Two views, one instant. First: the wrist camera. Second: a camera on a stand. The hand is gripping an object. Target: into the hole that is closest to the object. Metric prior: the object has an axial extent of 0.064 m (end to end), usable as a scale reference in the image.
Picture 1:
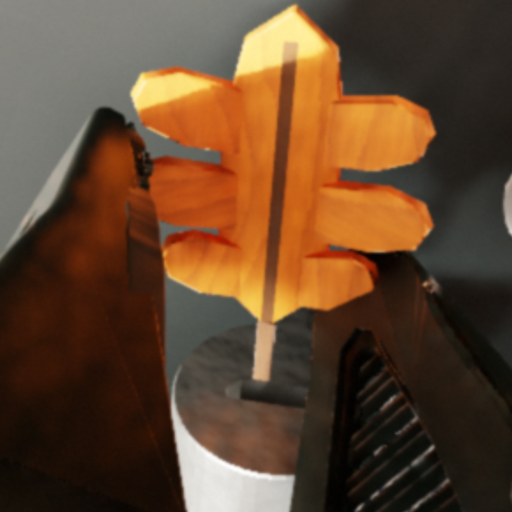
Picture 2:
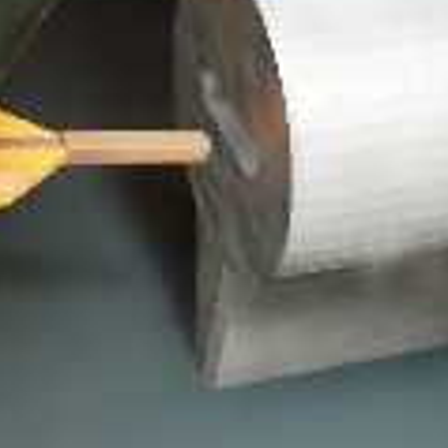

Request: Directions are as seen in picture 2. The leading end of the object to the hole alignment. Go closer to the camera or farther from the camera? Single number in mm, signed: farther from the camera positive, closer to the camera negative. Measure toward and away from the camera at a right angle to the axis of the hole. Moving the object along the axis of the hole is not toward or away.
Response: 1.7
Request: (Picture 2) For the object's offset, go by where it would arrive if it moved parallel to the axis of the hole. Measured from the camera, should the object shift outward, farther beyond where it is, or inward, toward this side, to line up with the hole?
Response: Outward
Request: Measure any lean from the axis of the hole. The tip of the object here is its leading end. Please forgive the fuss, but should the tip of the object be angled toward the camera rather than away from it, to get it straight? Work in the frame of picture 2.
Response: Yes
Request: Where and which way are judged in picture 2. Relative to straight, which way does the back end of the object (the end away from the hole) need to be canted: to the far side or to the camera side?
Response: Far side
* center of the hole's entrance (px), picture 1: (277, 394)
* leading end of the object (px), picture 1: (262, 375)
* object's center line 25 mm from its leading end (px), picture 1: (272, 258)
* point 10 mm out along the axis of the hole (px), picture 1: (283, 342)
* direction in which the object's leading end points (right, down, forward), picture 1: [-0.06, 0.72, 0.69]
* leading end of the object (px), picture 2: (205, 145)
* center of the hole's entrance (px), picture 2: (228, 122)
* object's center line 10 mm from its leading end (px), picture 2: (94, 147)
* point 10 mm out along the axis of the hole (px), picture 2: (117, 137)
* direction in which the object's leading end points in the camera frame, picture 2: [0.88, -0.05, 0.48]
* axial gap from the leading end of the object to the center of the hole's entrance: 2.9 mm
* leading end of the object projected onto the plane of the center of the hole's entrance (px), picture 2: (238, 141)
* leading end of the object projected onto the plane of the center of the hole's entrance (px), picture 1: (260, 390)
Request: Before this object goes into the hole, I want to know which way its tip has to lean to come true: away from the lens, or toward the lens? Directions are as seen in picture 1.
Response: Toward the lens
